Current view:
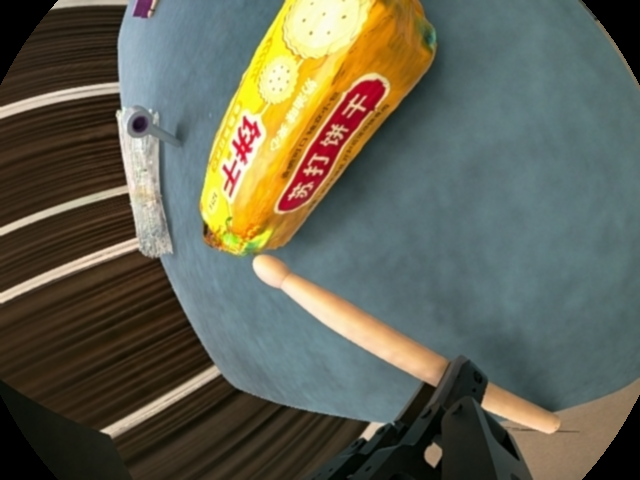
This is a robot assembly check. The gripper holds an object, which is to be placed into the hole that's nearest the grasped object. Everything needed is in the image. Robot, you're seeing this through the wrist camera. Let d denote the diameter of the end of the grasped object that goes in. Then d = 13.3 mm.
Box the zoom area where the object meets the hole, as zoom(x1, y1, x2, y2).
zoom(110, 40, 410, 340)
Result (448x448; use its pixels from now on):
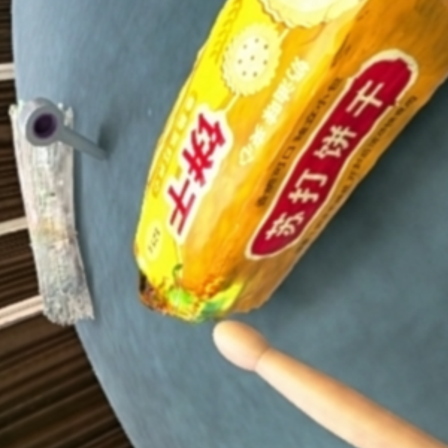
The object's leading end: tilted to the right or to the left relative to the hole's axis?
left
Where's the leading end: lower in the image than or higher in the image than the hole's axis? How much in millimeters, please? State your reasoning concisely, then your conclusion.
Leading end at (216, 327), hole at (44, 126)
Gap along the axis ≈ 236.4 mm
Pushed straight in, it lands at (44, 133)
Its miss has a component of 5.8 px toward the bottom of the picture
Scale that way ≈ 1.12 px/mm
Offset = 5.8 / 1.12 = 5.2 mm
Answer: lower, 5.2 mm
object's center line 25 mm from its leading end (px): (276, 368)
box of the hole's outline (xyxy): [34, 114, 55, 137]
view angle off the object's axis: 69 deg
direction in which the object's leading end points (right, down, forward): [-0.84, -0.51, 0.18]
